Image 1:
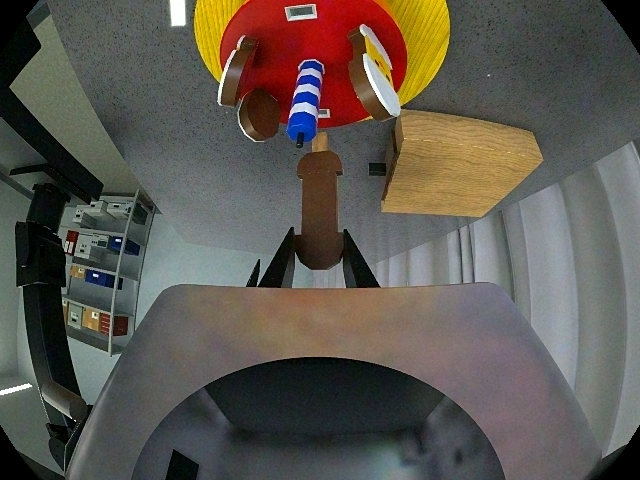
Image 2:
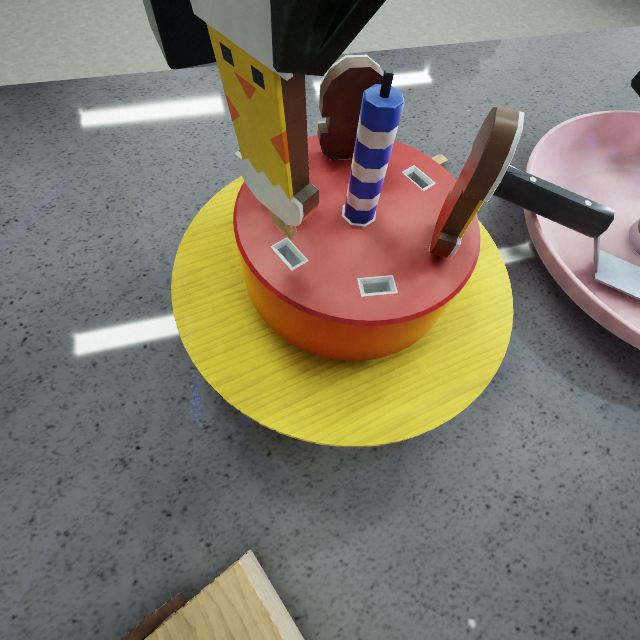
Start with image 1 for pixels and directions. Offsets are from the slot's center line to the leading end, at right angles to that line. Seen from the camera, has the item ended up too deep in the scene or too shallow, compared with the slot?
Too deep

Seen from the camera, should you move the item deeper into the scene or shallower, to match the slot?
Shallower

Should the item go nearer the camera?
Yes

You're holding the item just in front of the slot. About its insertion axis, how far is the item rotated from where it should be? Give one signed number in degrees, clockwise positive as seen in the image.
-7°

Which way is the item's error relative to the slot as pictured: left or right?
Right

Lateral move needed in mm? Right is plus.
-1.7 mm

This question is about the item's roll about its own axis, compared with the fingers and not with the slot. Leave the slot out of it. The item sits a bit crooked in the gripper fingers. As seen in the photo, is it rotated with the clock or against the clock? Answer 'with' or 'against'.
against

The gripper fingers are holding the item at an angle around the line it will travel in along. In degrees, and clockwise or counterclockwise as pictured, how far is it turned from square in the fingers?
14 degrees, counterclockwise

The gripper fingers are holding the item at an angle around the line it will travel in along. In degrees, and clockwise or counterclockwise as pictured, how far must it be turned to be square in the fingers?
14 degrees, clockwise

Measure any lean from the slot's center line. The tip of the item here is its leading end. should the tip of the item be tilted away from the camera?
yes

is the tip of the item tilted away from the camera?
no

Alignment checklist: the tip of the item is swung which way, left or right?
left
